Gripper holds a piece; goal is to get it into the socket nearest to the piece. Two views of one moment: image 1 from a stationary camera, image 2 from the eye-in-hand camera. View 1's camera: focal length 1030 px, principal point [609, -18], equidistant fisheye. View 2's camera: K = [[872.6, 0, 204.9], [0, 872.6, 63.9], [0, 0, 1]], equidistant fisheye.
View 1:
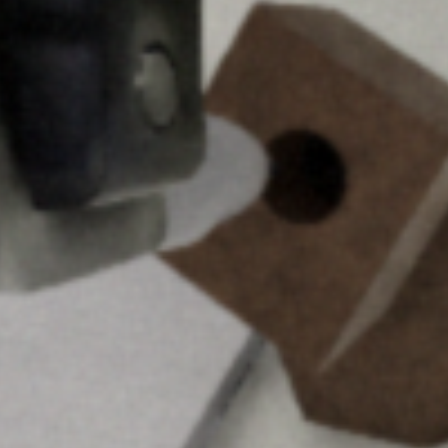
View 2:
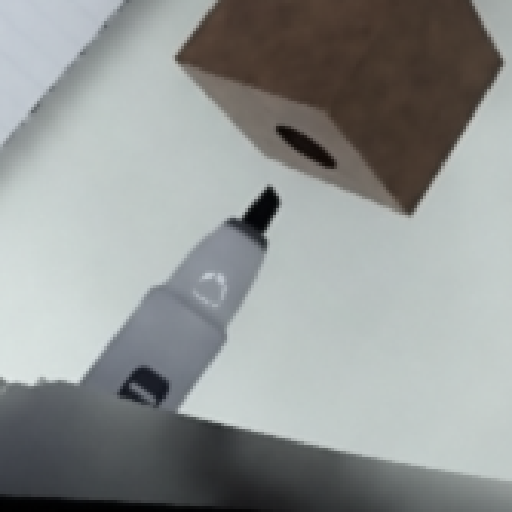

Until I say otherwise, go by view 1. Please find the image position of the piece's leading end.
[267, 165]
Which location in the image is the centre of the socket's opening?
[300, 177]
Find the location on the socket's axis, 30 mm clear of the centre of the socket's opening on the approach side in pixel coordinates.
[210, 209]
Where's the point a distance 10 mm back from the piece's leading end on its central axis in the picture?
[234, 167]
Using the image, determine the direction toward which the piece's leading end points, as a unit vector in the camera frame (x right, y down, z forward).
[0.09, 0.14, 0.99]
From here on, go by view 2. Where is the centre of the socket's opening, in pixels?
[306, 146]
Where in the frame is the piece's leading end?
[276, 192]
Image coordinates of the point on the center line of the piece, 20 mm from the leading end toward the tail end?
[212, 281]
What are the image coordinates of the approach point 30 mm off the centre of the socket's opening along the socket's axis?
[214, 277]
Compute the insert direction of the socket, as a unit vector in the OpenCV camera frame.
[0.58, -0.78, 0.25]
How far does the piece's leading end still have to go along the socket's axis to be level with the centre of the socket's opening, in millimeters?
11.1 mm
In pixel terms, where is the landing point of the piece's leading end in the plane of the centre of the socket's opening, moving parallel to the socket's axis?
[309, 144]
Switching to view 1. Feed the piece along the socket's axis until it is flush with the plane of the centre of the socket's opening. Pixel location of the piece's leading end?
[296, 156]
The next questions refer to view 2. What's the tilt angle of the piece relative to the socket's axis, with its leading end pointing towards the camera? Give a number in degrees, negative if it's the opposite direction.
-5
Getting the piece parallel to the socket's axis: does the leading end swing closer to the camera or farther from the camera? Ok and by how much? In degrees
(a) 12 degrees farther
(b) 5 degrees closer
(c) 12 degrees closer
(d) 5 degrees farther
b
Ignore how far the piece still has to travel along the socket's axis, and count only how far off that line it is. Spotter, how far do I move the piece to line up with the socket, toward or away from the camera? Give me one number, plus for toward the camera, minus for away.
-3.0 mm
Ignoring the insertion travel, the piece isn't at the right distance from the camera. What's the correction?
Move it farther from the camera.
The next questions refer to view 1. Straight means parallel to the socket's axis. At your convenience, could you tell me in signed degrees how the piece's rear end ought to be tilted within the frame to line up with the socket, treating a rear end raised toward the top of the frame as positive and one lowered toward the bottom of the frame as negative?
-5°
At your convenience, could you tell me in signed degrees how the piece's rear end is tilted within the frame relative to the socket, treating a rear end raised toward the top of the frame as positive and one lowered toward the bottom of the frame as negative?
+5°
